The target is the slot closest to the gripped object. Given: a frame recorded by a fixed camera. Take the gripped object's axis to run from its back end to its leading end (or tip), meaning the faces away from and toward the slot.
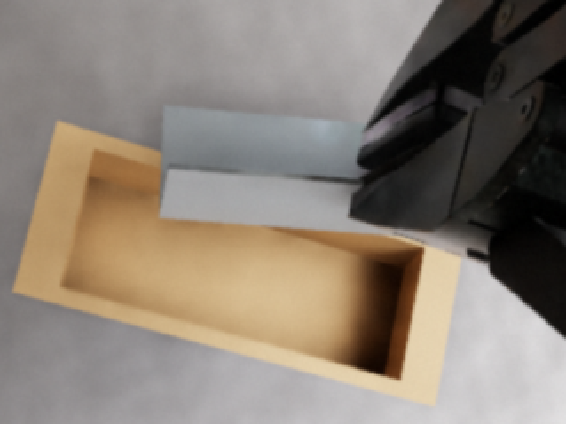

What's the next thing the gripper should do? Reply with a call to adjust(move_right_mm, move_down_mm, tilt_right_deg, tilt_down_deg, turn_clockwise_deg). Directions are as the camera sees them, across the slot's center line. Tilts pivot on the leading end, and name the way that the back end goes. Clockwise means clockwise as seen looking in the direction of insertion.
adjust(-7.2, 9.6, 7, 2, 10)
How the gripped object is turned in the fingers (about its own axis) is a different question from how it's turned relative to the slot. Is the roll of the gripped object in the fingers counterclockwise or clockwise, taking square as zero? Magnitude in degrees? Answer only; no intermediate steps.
Counterclockwise, 10.3°
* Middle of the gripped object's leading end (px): (325, 176)
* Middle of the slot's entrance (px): (249, 266)
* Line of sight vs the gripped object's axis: 25.5°
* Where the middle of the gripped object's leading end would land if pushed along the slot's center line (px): (297, 212)
